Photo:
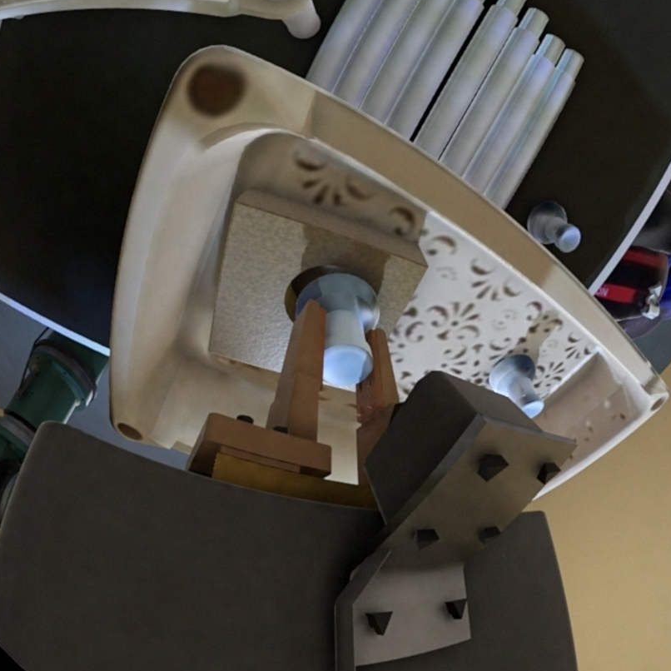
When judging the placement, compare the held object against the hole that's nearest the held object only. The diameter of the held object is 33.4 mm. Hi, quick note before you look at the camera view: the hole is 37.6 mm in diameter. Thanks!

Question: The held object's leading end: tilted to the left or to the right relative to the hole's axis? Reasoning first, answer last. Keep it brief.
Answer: Leading end at (337, 309)
30 mm back along its center line: (343, 360)
If it were straight, that would be at (336, 360)
The difference has a component of 7.4 px to the right
At about 2.97 px/mm, that's 7.4 / 2.97 = 2.5 mm
Its tail end leans asin(2.5 / 30) = 5° that way, so its leading end points to the left
=> Left
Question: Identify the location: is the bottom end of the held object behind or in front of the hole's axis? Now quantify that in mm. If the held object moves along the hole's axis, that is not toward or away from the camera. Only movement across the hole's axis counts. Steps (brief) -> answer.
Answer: Leading end at (337, 309), hole at (327, 304)
Gap along the axis ≈ 7.2 mm
Pushed straight in, it lands at (337, 300)
Its miss has a component of 4.9 px toward the viewer
Scale that way ≈ 1.95 px/mm
Offset = 4.9 / 1.95 = 2.5 mm
=> In front, 2.5 mm
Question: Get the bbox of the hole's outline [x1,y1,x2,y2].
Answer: [284, 265, 371, 338]
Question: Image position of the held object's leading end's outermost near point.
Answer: (339, 273)
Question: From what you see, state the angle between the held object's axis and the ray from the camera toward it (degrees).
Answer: 35°
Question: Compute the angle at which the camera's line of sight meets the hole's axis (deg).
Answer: 34°
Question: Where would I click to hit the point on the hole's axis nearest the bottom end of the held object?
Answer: (327, 314)
